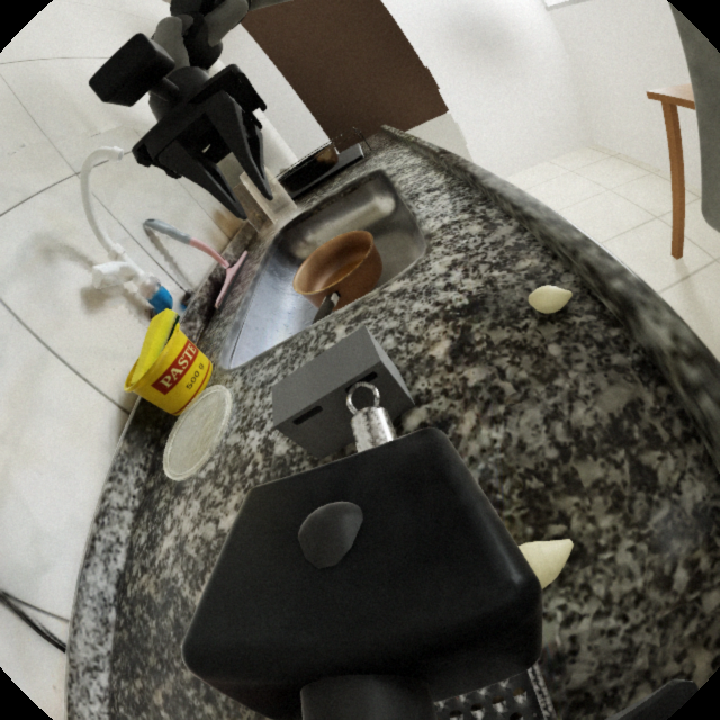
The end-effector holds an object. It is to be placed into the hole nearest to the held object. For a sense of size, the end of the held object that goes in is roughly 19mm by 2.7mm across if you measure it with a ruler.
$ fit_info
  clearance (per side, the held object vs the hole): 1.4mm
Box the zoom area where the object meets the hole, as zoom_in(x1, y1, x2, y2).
zoom_in(280, 330, 400, 450)
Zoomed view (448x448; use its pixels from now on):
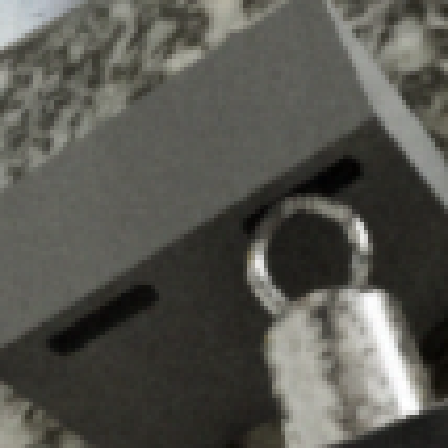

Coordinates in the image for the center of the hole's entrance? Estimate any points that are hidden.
(301, 198)

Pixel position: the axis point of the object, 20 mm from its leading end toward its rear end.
(320, 296)

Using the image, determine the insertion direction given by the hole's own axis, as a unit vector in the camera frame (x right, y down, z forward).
[-0.22, -0.59, 0.77]

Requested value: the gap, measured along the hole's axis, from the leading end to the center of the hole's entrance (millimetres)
1.5

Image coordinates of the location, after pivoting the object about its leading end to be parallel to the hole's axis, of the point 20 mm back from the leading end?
(319, 287)

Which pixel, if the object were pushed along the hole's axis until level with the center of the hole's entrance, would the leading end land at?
(287, 191)

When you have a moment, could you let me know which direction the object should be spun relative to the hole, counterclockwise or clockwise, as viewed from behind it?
Counterclockwise

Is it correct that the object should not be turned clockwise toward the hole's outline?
Yes

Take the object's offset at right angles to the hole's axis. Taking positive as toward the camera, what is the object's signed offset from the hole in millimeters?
+2.4 mm

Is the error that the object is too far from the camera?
No

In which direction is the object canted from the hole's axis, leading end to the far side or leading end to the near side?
near side

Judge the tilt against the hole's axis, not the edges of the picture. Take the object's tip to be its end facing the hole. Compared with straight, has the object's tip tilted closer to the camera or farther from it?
Closer to the camera.
